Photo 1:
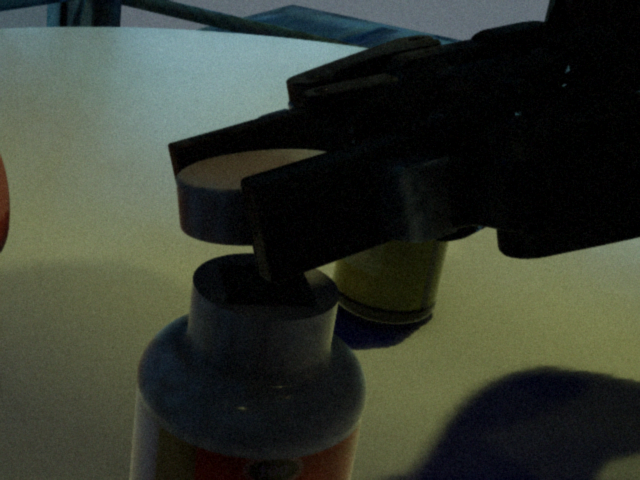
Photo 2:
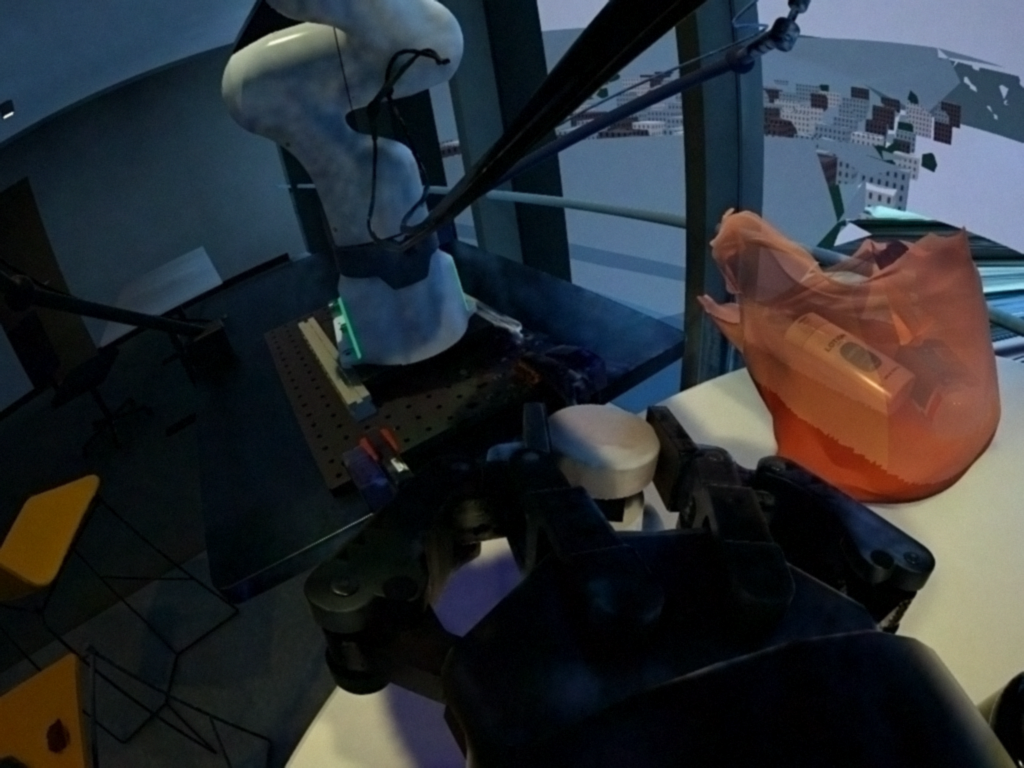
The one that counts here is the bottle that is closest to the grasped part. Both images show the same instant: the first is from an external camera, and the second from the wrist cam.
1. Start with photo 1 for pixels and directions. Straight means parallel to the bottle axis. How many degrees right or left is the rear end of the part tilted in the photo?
12° left.

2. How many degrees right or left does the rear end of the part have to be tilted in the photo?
12° right.

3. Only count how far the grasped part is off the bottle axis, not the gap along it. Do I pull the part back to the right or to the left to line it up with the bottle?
right

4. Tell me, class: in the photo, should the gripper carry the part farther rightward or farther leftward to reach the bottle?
It should carry it farther rightward.

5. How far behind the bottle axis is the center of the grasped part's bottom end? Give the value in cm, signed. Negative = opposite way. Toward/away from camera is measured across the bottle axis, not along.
-0.01

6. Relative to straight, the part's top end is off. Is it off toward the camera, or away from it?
away

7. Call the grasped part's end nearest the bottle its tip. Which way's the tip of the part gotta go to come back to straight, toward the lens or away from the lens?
Away
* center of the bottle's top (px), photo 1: (266, 284)
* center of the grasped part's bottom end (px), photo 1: (268, 219)
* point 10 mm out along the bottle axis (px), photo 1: (271, 246)
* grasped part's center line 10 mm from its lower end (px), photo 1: (264, 176)
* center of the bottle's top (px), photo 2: (596, 497)
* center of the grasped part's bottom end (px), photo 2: (597, 462)
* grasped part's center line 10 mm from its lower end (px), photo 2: (601, 438)
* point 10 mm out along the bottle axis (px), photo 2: (596, 479)
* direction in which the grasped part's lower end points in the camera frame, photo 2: [-0.05, 0.89, 0.45]
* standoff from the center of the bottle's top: 1.65 cm
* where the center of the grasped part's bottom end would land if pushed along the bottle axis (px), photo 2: (597, 494)
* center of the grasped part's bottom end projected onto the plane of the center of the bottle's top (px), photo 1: (259, 283)
